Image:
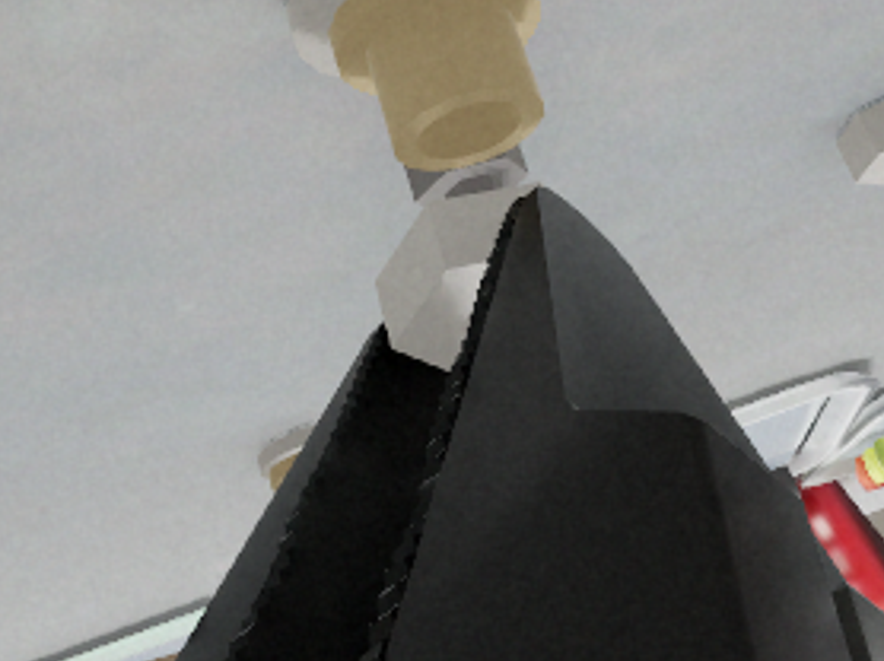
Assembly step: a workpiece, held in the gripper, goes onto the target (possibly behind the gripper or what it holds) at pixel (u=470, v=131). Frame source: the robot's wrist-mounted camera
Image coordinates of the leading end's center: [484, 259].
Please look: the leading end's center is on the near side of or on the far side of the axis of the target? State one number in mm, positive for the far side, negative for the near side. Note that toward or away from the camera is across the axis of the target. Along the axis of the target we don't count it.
-0.5

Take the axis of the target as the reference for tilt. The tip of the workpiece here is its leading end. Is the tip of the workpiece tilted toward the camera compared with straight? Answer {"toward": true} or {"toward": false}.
{"toward": false}

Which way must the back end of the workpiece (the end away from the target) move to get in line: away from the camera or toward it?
Away from the camera

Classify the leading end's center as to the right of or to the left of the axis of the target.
Left

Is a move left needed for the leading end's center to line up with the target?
No

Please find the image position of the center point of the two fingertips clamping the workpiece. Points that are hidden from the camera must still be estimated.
[500, 254]

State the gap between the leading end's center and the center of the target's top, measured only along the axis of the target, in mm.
8.5

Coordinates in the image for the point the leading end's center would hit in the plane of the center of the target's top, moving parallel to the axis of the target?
[445, 136]

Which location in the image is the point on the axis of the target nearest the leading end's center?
[510, 252]
